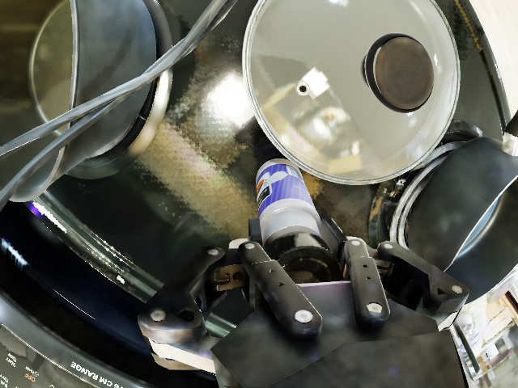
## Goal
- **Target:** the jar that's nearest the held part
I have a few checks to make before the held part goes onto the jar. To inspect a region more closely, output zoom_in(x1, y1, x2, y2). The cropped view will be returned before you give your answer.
zoom_in(240, 220, 360, 340)
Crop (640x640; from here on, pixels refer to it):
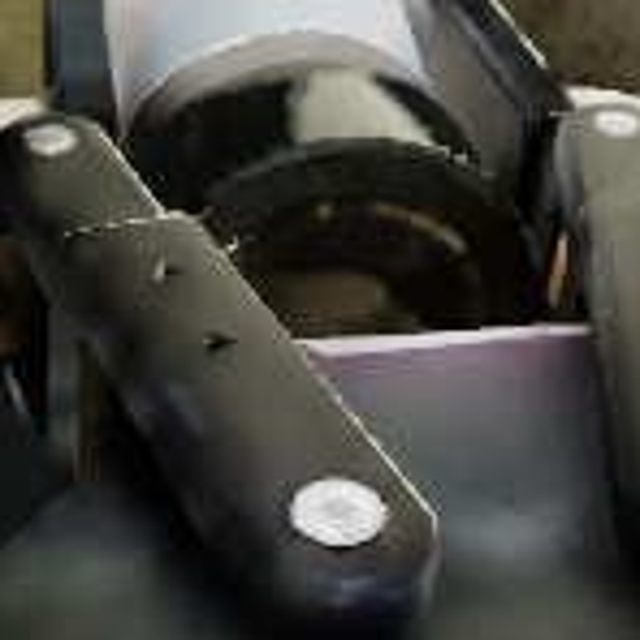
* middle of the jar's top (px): (283, 161)
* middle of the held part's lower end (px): (300, 234)
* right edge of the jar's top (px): (443, 128)
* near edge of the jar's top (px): (258, 34)
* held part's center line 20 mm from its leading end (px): (335, 330)
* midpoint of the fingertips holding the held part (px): (262, 57)
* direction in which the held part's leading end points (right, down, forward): [-0.04, -0.23, 0.97]
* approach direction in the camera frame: [-0.01, -0.48, 0.88]
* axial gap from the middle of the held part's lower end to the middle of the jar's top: 7.9 mm
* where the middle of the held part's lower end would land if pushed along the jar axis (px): (291, 188)

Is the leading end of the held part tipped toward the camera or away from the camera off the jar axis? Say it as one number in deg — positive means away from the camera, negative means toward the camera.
15

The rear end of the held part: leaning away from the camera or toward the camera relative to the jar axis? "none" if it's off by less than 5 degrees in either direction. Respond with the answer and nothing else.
toward

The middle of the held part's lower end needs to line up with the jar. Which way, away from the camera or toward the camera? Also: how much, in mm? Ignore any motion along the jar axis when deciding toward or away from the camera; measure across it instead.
toward, 4.6 mm

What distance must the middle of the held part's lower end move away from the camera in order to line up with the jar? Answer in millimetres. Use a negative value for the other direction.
-4.6

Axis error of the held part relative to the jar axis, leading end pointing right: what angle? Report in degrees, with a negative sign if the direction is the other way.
-5

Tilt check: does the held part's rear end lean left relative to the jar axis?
no
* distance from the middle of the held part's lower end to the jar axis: 4.7 mm
